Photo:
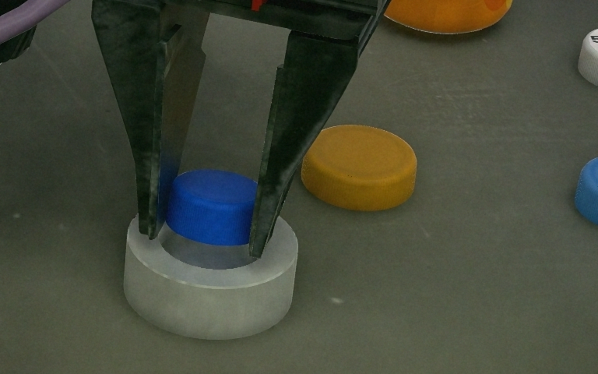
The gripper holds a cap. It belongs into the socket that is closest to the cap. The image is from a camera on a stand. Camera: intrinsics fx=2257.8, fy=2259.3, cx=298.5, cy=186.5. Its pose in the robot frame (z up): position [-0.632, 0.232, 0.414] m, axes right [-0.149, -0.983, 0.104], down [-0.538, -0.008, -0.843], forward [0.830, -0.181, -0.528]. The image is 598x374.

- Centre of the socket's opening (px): (213, 238)
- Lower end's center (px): (214, 225)
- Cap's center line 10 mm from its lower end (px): (218, 196)
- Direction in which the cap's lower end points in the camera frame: [-0.15, 0.92, 0.37]
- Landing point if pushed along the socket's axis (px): (213, 237)
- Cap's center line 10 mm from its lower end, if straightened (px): (217, 198)
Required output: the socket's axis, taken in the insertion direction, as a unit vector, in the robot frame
[0.00, 0.00, -1.00]
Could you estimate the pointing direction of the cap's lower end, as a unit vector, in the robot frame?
[-0.16, 0.07, -0.98]
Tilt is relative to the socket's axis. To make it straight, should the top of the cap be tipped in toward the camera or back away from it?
It should be tipped 10 degrees in toward the camera.
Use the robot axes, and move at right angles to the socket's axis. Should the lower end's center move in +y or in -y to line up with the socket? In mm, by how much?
0 mm
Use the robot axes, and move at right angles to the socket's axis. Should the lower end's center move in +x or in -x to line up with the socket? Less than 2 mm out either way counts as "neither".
neither
